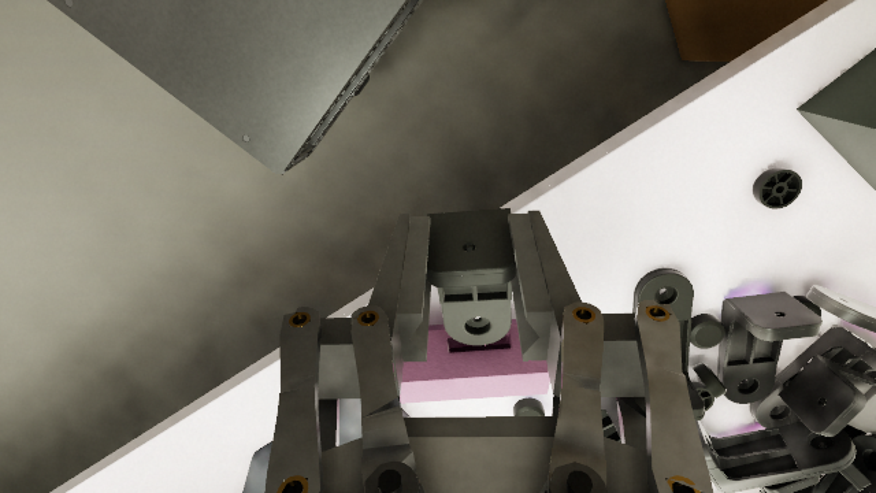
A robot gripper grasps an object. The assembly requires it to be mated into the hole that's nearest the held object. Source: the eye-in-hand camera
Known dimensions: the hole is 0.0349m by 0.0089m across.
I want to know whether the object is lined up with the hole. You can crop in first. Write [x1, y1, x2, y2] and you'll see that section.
[370, 160, 580, 370]
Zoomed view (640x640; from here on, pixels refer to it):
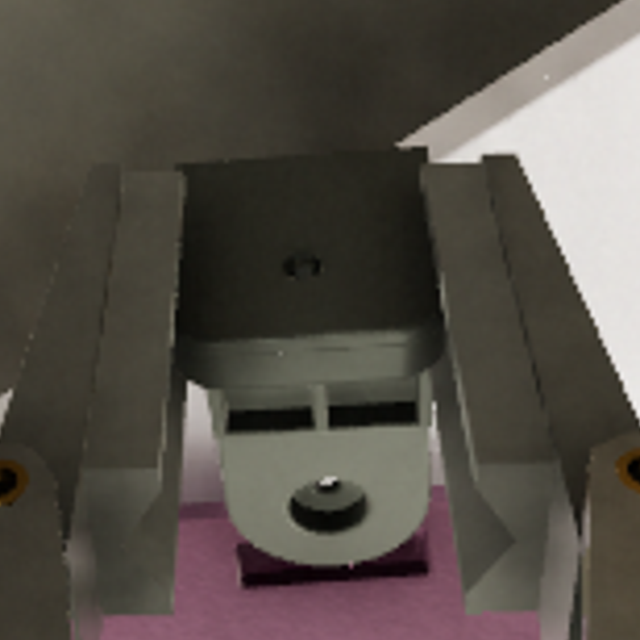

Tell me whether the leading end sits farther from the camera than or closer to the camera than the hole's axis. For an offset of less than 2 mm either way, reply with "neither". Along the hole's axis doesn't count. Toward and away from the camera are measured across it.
neither

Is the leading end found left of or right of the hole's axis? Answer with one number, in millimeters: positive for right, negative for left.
0.2

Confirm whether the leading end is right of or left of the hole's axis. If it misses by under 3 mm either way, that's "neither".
neither

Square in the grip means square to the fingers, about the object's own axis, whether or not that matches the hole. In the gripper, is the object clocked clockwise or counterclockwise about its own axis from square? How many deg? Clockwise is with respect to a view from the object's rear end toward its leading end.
0°

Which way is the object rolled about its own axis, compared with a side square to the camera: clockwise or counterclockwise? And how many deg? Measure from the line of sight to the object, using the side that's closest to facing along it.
clockwise, 2°

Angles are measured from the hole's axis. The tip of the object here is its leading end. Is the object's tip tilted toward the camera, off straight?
Yes.

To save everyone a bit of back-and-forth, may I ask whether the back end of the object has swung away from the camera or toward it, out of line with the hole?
Away

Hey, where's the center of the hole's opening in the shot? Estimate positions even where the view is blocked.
(332, 558)

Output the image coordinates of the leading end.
(332, 551)

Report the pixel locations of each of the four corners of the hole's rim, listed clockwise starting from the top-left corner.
(234, 542), (426, 528), (433, 574), (236, 589)

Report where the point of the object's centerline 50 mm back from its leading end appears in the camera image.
(315, 341)

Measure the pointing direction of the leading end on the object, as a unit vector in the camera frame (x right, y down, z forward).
[0.11, 0.77, 0.63]

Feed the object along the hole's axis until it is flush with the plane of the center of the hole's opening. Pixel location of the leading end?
(333, 559)

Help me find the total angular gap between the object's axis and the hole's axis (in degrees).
14°
